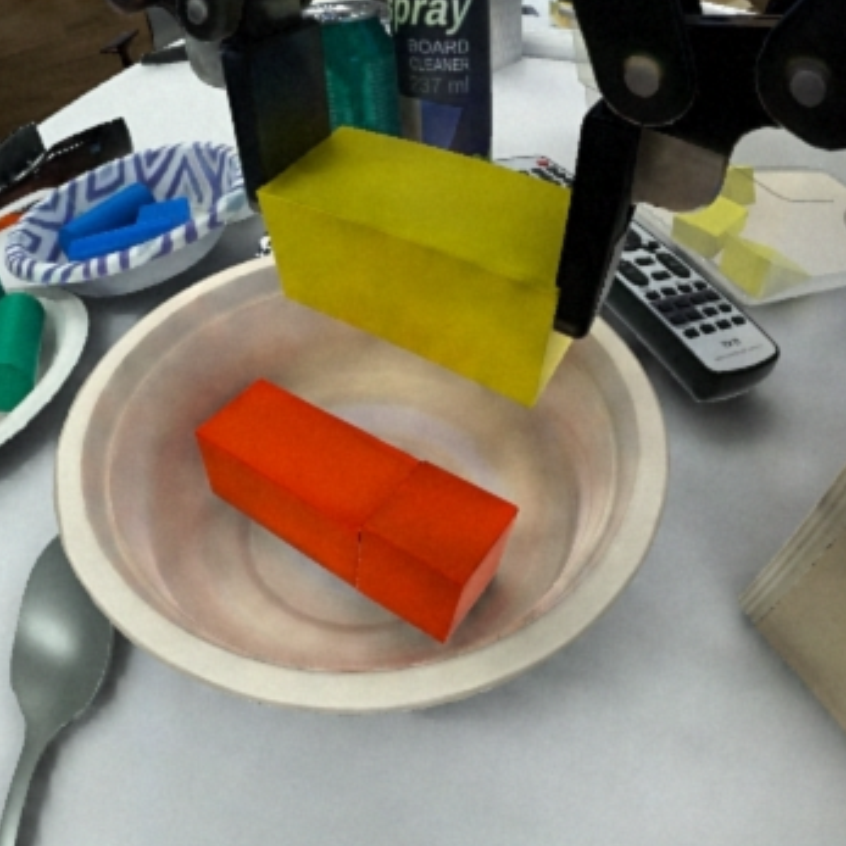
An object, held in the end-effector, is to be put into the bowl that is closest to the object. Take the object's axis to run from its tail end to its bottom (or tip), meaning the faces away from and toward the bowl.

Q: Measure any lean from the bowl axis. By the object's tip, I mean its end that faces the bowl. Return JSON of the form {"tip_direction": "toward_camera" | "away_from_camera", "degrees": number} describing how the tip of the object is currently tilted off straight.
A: {"tip_direction": "away_from_camera", "degrees": 9}

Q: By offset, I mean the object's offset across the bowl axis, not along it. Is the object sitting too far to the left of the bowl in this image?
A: No

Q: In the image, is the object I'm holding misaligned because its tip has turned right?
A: Yes

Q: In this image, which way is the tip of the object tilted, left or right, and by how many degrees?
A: Right, 2 degrees

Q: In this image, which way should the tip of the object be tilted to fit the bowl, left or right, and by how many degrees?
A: Left, 2 degrees
